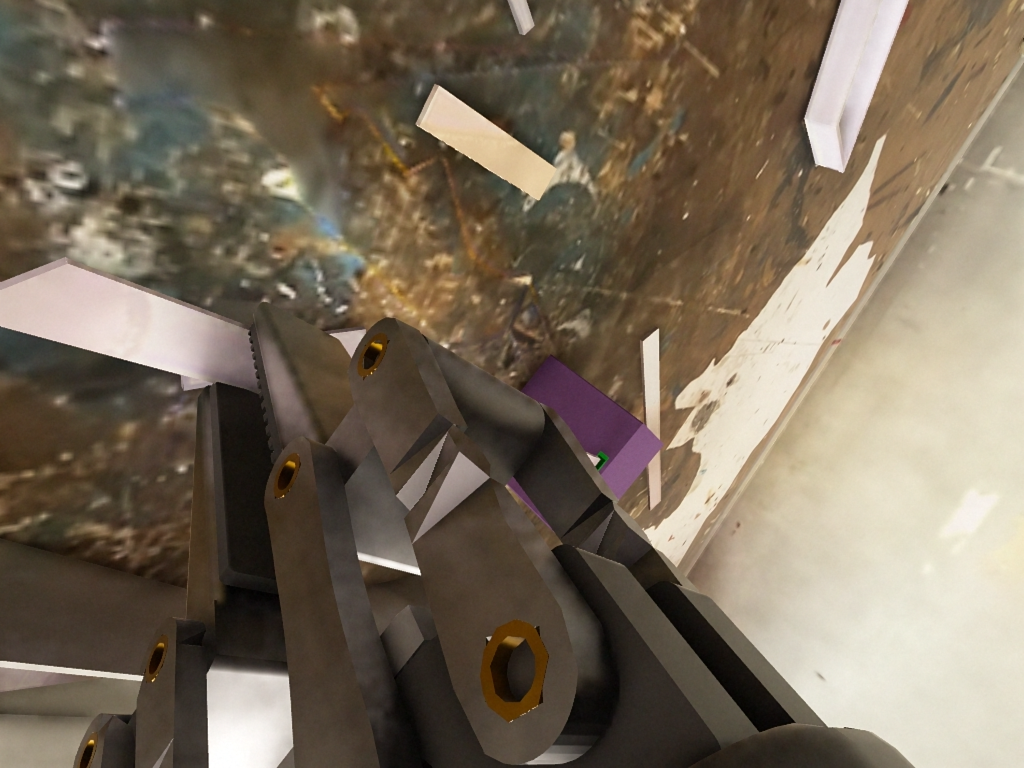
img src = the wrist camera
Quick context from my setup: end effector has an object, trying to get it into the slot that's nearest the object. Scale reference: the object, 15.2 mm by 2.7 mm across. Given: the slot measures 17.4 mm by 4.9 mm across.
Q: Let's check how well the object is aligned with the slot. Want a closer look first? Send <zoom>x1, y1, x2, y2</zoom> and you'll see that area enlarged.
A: <zoom>540, 420, 640, 520</zoom>
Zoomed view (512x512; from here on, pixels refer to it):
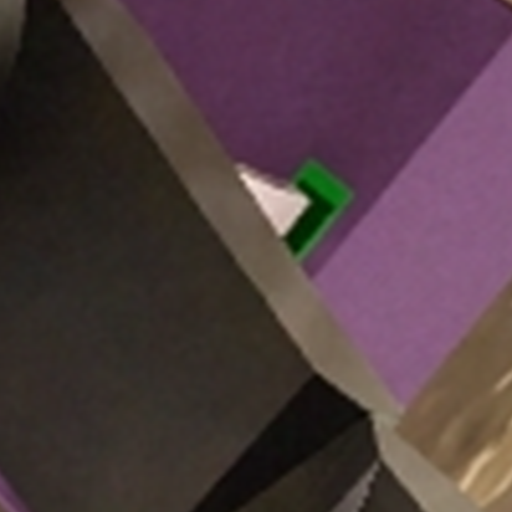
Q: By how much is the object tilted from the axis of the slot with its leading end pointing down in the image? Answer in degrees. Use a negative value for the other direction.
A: -5
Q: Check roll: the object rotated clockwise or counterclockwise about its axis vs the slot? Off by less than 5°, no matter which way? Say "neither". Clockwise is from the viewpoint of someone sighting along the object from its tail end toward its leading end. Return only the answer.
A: neither
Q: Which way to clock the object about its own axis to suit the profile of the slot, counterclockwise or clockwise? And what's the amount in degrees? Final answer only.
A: counterclockwise, 1°
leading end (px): (254, 250)
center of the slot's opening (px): (265, 258)
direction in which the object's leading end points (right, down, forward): [0.52, 0.25, 0.82]
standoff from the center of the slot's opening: 2.1 mm
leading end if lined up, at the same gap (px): (258, 253)
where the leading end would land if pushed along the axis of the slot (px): (262, 255)
